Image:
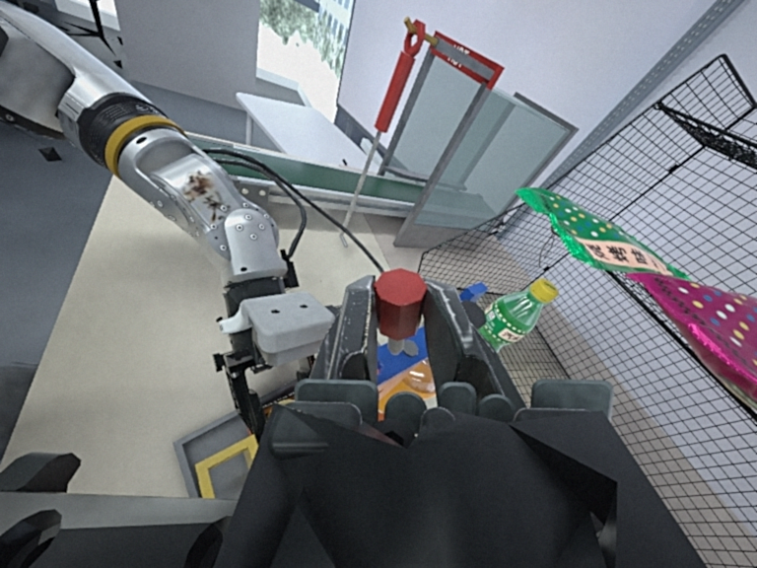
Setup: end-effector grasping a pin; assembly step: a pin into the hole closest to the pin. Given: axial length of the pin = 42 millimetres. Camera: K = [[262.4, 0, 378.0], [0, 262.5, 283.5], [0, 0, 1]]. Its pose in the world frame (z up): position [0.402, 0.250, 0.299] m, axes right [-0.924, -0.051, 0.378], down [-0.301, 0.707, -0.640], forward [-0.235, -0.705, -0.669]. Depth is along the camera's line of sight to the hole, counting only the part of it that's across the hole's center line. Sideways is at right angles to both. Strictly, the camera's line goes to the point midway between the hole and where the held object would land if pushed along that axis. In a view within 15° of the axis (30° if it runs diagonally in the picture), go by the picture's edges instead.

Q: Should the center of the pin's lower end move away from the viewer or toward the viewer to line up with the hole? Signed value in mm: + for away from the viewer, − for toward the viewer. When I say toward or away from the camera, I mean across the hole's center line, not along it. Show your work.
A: Leading end at [395, 351], hole at [374, 366]
Gap along the axis ≈ 24.4 mm
Pushed straight in, it lands at [375, 373]
Its miss has a component of 4.7 px toward the viewer
Scale that way ≈ 1.67 px/mm
Offset = 4.7 / 1.67 = 2.8 mm
Answer: 2.8
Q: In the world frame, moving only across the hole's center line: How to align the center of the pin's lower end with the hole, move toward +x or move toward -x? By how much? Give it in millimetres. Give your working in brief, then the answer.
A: Move to the right ≈ -2.3 mm, along [-0.83, 0.56, 0.00]
Move away from the viewer ≈ 2.8 mm, along [-0.56, -0.83, 0.00]
x: -2.3 × -0.83 + 2.8 × -0.56 = 0.3 mm
Answer: +x, 0.3 mm
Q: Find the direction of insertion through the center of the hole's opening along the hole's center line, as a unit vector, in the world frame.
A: [0.00, 0.00, -1.00]
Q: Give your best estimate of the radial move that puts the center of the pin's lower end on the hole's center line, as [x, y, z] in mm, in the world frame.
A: [0.4, -3.6, 0.0]
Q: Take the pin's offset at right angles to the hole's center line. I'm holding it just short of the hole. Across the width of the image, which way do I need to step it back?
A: To the left.
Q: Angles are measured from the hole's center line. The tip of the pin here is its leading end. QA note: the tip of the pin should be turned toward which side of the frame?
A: Left
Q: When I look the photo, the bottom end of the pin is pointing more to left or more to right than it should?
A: right
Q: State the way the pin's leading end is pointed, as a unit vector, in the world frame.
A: [-0.38, 0.01, -0.93]
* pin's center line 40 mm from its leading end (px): [400, 289]
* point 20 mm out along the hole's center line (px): [390, 348]
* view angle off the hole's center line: 33°
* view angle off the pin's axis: 31°
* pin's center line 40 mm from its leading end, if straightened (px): [442, 297]
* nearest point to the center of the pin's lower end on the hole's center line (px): [394, 343]
